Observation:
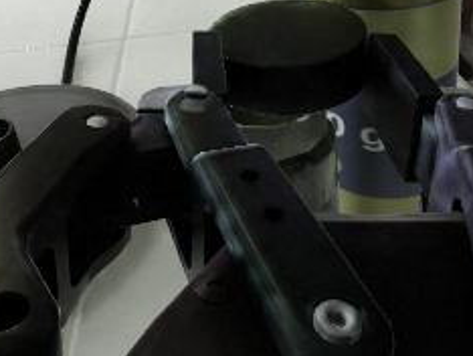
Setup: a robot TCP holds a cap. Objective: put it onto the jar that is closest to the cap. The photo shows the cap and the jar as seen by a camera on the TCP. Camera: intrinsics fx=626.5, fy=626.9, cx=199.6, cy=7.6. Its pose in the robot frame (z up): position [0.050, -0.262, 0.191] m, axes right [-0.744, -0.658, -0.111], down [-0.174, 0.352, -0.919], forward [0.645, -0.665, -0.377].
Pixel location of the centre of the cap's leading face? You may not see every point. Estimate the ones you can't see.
[287, 74]

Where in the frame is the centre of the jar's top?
[264, 94]

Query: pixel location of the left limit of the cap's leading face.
[209, 79]

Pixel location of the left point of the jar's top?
[203, 97]

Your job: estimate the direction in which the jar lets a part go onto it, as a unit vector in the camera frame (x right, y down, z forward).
[0.11, 0.92, 0.38]

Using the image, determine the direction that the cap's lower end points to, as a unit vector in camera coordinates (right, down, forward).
[0.12, 0.91, 0.40]

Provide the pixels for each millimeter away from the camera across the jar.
1.6

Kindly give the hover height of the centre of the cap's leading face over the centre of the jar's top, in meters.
0.013 m

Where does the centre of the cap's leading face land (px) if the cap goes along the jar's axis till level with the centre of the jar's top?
[290, 114]

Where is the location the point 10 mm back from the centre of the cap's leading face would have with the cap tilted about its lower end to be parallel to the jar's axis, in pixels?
[285, 42]

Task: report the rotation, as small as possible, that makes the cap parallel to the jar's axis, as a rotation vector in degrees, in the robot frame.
[1, 1, 0]

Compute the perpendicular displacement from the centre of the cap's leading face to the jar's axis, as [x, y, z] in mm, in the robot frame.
[13.1, -5.4, 0.0]

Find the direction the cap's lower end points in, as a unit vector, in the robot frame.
[0.01, -0.02, -1.00]

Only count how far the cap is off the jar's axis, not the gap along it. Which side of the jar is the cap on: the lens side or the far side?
the lens side

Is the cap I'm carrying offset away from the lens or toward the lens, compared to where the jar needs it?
It's offset toward the lens.
